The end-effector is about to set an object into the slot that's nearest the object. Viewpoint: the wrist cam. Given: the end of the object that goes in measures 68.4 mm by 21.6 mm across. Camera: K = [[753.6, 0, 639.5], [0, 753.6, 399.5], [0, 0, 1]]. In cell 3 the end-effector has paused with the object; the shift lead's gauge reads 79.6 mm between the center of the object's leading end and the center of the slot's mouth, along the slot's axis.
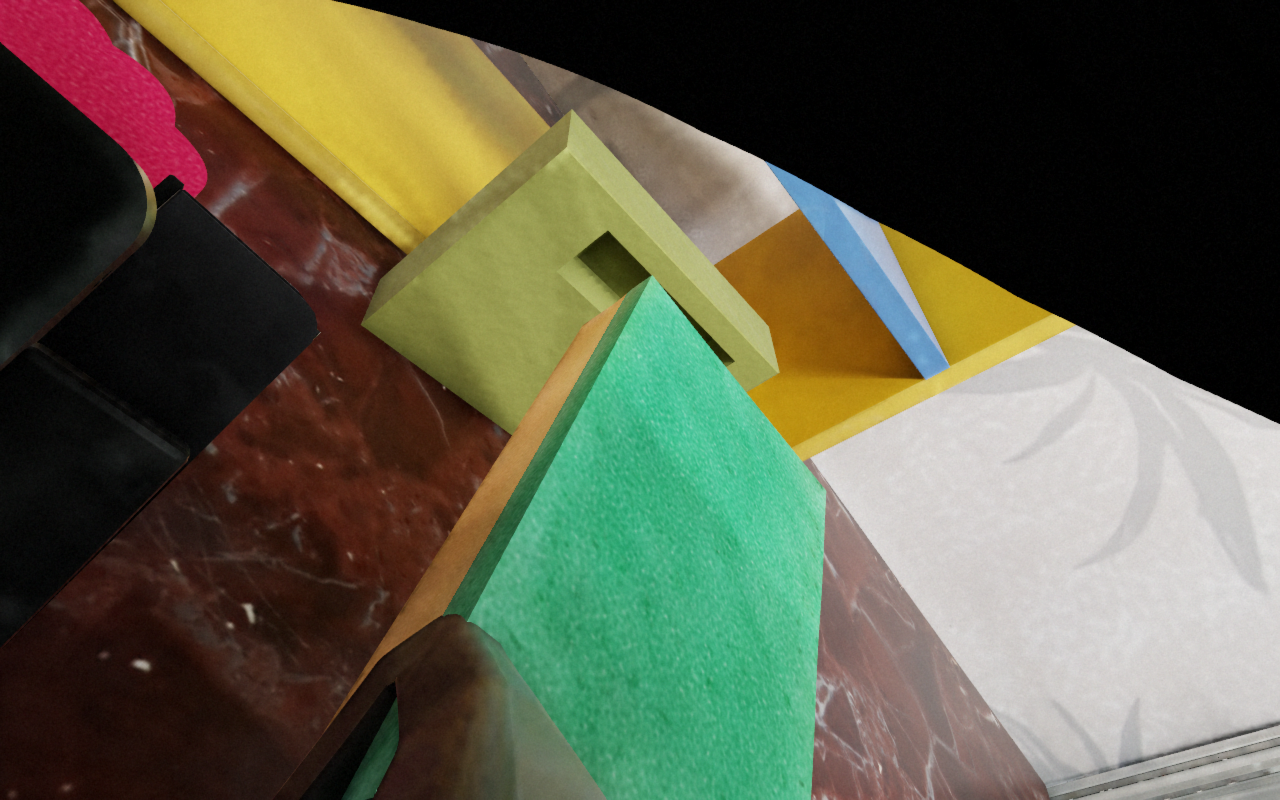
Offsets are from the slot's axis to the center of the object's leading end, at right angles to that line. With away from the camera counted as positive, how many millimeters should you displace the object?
30.5 mm
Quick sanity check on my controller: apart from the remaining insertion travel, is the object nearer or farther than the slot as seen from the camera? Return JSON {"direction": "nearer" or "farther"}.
{"direction": "nearer"}
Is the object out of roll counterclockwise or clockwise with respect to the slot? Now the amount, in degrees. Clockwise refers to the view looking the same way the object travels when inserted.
counterclockwise, 1 degree
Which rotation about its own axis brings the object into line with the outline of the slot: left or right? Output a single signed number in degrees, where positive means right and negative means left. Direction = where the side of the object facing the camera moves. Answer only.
+1
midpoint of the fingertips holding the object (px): (591, 790)
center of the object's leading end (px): (708, 408)
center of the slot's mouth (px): (650, 318)
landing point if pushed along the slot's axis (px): (687, 235)
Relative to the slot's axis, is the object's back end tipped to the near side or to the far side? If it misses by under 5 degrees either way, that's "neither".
near side
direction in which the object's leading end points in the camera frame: [0.23, -0.55, 0.80]
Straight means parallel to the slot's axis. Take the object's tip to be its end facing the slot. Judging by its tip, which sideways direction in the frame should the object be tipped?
Left
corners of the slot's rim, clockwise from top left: (555, 270), (607, 230), (736, 360), (686, 391)
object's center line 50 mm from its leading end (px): (664, 560)
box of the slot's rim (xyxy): [555, 230, 736, 391]
